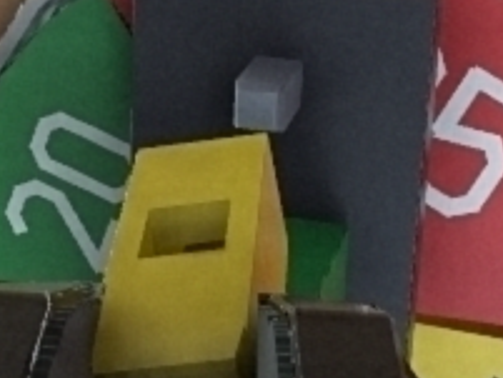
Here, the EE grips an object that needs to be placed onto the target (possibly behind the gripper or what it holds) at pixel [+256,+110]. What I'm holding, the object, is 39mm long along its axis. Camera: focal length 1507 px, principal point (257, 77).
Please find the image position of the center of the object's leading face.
(213, 197)
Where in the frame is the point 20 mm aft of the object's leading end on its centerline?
(197, 300)
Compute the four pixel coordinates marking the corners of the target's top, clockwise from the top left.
(234, 85), (280, 91), (278, 135), (232, 129)
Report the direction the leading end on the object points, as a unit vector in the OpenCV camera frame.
[0.05, -0.42, 0.91]
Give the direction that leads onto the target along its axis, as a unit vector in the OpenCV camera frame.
[0.23, -0.30, 0.93]
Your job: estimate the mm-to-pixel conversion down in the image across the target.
7.6
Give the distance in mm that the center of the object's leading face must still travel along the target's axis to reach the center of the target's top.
27 mm
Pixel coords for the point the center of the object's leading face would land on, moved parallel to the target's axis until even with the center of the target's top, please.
(268, 118)
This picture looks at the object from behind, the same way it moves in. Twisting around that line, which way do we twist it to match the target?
Clockwise.
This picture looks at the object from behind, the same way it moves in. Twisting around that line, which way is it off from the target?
Counterclockwise.
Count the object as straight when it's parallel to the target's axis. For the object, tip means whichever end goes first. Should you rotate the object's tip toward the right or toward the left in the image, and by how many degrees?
Toward the right, 10.1°
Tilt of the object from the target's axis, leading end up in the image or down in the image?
Up
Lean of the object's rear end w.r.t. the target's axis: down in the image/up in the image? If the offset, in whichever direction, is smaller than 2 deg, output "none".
Down
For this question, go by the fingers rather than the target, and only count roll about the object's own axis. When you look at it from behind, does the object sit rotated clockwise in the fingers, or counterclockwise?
counterclockwise
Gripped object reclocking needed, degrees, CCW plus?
-13.2°
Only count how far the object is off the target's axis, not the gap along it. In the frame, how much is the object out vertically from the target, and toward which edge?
1 mm, toward the bottom edge
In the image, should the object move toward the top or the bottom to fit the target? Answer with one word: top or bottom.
top
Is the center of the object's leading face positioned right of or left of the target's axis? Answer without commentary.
Right
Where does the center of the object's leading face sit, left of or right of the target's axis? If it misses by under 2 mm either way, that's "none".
none
